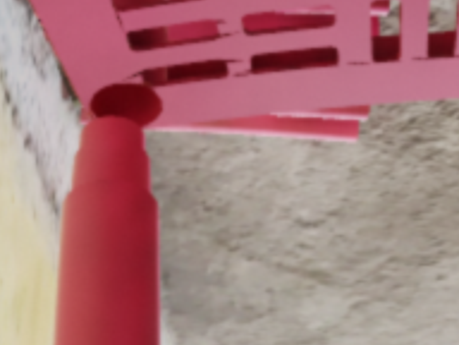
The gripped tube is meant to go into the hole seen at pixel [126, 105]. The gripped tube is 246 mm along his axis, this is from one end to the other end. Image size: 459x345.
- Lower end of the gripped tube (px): [112, 138]
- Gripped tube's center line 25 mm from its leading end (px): [110, 211]
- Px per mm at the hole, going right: 3.4
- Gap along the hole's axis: 19.8 mm
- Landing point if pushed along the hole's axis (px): [114, 84]

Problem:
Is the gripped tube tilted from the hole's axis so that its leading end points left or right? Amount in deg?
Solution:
1 deg left

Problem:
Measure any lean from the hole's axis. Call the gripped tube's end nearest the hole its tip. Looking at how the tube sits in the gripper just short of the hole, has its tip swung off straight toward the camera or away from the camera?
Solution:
Its tip has swung 5° away from the camera.

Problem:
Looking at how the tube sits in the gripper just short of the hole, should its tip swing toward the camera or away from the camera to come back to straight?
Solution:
Its tip should swing 5° toward the camera.

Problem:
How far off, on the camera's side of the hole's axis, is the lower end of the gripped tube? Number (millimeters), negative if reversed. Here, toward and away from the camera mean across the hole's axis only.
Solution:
9.5

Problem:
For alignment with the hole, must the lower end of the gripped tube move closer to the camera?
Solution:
No
